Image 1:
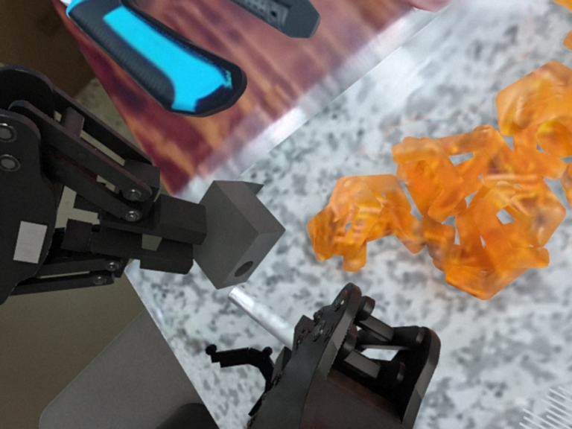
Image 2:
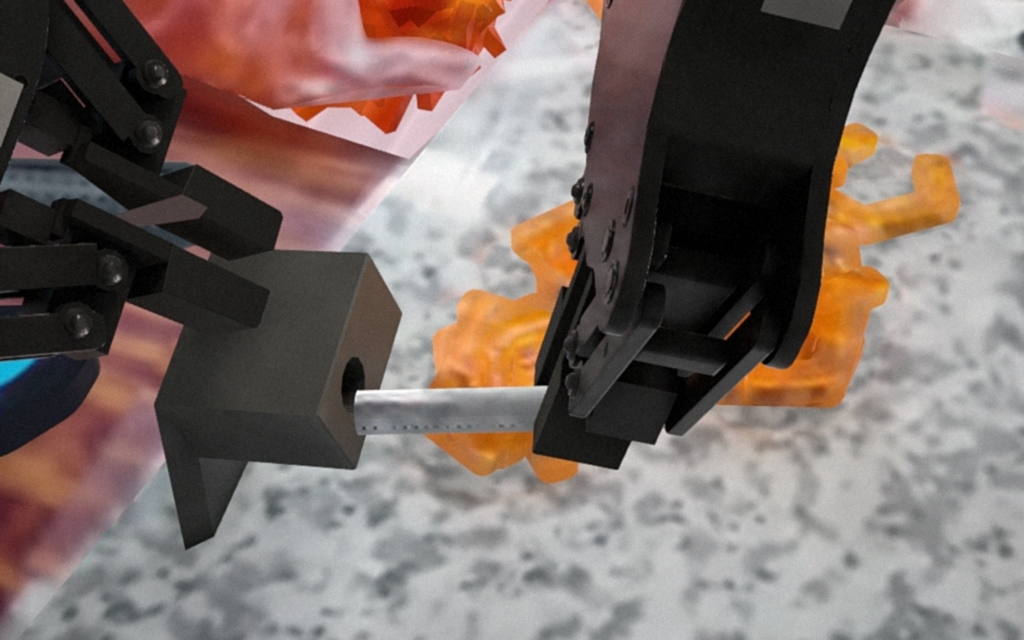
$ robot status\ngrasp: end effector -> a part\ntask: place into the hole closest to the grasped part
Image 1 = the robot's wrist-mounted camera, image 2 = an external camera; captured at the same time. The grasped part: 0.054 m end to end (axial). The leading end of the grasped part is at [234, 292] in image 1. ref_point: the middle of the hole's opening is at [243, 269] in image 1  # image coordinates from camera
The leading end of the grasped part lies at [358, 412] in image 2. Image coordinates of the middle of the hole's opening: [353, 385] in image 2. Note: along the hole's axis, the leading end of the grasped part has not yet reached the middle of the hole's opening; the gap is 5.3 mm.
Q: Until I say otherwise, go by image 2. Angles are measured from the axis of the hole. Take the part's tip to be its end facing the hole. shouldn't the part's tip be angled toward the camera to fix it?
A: no

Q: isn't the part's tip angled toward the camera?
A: yes

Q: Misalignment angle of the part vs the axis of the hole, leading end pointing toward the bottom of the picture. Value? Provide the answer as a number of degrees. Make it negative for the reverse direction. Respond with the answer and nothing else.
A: 5

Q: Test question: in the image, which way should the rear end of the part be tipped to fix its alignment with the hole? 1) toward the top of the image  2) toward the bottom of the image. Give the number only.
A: 2

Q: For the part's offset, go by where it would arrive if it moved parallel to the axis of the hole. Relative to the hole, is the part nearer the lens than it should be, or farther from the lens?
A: Nearer

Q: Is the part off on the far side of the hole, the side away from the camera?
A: No

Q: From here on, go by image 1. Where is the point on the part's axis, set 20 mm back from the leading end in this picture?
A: [269, 320]

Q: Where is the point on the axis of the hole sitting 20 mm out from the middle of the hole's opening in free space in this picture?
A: [271, 303]

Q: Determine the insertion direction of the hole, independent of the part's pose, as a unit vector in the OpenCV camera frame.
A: [-0.62, -0.68, 0.38]

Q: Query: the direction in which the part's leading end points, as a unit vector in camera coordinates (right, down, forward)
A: [-0.78, -0.53, 0.32]

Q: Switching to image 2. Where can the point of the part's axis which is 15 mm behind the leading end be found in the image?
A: [443, 411]

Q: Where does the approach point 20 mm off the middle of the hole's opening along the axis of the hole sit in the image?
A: [456, 391]

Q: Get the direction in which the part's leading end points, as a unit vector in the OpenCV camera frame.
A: [-0.99, 0.03, 0.12]

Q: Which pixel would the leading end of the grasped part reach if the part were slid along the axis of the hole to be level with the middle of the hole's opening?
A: [331, 410]

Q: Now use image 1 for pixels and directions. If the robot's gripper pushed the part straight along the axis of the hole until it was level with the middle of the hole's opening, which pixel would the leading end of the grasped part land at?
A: [226, 283]

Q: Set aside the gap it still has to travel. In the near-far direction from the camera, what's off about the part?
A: It's too far from the camera.

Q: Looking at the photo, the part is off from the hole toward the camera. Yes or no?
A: No
